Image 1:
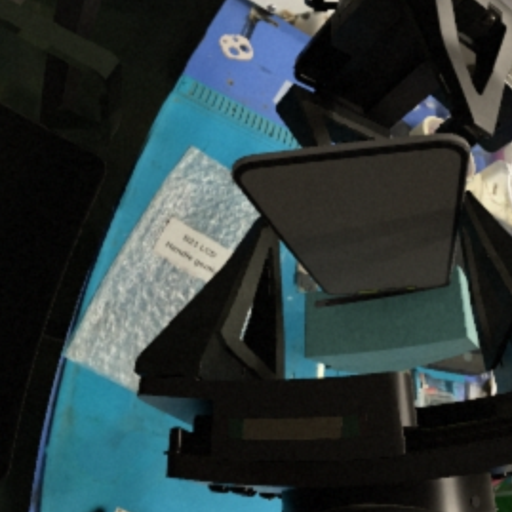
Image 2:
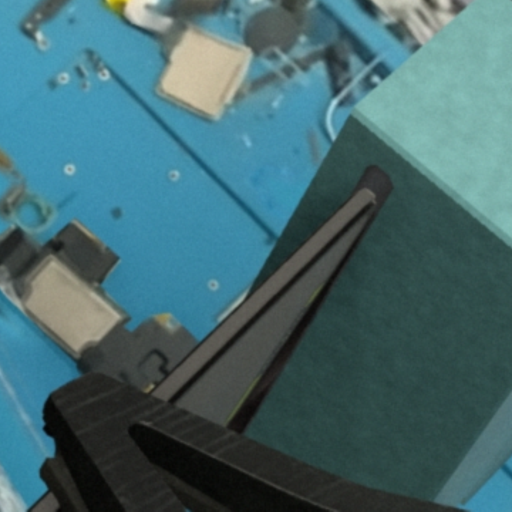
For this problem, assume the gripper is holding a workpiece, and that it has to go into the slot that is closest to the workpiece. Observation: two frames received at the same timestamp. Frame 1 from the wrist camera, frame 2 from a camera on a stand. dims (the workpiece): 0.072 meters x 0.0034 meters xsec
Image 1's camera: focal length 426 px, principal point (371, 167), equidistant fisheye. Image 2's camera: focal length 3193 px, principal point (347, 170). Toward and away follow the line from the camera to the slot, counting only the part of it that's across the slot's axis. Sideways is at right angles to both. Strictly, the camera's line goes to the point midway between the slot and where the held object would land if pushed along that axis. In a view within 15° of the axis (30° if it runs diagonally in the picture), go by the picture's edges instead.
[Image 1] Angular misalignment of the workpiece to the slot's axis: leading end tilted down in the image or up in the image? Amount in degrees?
Up, 3.2°

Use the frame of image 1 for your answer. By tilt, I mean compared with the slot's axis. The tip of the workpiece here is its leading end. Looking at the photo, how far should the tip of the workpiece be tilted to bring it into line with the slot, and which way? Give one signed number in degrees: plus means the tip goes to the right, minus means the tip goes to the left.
14.9°

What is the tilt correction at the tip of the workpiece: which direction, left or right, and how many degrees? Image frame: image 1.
Right, 14.9°

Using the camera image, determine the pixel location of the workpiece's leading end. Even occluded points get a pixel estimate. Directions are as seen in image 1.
(387, 289)

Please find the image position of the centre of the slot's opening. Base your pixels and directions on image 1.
(379, 294)

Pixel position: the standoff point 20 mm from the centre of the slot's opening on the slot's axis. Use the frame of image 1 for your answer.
(366, 284)

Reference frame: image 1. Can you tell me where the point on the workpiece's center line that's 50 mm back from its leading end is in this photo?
(378, 261)

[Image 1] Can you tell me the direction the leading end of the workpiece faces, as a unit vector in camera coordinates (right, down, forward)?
[0.12, 0.52, 0.84]

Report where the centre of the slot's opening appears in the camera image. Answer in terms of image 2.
(286, 333)

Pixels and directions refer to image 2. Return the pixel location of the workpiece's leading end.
(277, 334)

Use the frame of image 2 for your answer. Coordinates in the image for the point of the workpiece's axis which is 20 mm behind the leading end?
(222, 391)

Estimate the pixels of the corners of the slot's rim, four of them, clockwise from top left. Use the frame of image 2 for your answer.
(355, 191), (377, 209), (224, 462), (205, 445)

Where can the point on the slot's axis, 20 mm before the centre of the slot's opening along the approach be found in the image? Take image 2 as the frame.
(213, 403)

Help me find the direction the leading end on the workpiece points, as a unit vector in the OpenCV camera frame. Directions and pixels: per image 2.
[0.40, -0.38, 0.83]

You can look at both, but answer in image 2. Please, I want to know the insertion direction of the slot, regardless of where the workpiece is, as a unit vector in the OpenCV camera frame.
[0.56, -0.50, 0.66]

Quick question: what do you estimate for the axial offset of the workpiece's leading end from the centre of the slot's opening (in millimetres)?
7.9 mm

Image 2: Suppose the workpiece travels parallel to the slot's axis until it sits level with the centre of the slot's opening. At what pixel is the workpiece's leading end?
(306, 307)

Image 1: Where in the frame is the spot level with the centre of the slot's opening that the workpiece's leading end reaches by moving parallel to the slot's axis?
(391, 293)
